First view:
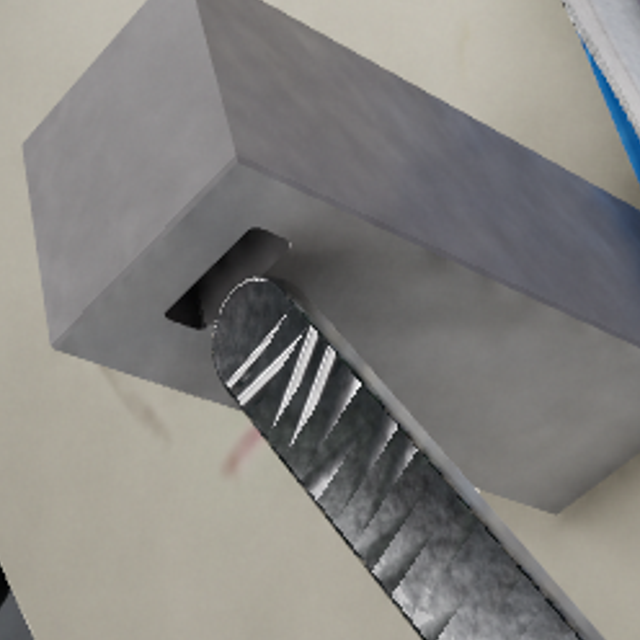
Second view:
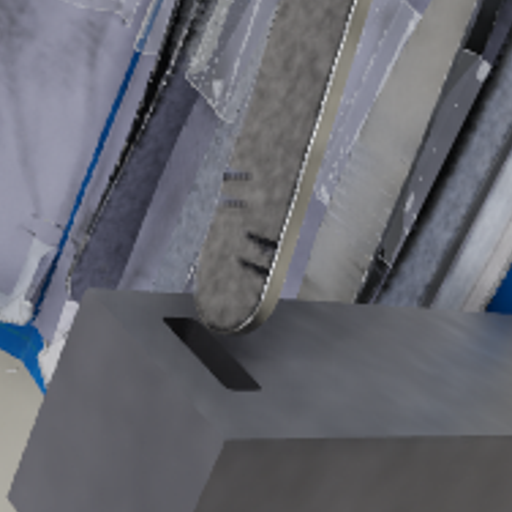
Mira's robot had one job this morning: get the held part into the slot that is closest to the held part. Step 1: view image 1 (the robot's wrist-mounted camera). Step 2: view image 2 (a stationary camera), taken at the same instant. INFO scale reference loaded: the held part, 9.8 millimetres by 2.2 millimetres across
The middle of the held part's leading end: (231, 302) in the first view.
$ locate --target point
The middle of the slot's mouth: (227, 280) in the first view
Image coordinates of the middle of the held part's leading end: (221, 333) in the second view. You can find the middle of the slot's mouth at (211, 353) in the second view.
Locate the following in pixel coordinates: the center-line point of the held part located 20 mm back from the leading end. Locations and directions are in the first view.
(362, 459)
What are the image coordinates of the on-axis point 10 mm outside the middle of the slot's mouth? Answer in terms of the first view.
(251, 377)
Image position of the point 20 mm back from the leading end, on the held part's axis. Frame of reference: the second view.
(286, 121)
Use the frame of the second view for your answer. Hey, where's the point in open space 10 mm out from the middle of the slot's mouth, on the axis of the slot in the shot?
(252, 258)
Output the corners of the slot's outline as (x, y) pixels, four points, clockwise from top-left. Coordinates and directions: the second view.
(159, 316), (196, 318), (265, 390), (227, 390)
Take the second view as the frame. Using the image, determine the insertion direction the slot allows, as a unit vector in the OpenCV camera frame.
[-0.40, 0.78, 0.48]
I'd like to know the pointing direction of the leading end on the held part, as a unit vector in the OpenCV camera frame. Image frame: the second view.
[-0.30, 0.93, 0.20]
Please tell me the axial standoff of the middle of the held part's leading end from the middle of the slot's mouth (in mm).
2
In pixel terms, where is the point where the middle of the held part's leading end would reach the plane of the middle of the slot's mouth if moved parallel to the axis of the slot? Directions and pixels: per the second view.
(212, 353)
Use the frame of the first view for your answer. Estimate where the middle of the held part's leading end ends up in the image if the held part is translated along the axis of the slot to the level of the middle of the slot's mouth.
(226, 281)
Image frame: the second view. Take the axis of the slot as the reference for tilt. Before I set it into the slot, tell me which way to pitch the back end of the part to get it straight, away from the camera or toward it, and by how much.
Toward the camera by 19°
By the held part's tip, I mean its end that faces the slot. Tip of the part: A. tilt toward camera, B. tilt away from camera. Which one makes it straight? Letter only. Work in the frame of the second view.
B
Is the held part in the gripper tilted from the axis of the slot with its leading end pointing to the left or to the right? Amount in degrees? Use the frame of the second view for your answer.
7° right
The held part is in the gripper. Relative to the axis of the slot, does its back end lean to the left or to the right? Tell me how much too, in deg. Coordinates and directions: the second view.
7° left
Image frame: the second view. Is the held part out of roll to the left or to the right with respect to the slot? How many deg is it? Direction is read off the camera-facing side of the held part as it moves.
2° right
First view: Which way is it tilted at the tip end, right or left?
left
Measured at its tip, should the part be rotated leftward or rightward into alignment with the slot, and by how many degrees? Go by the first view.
Rightward, 19°
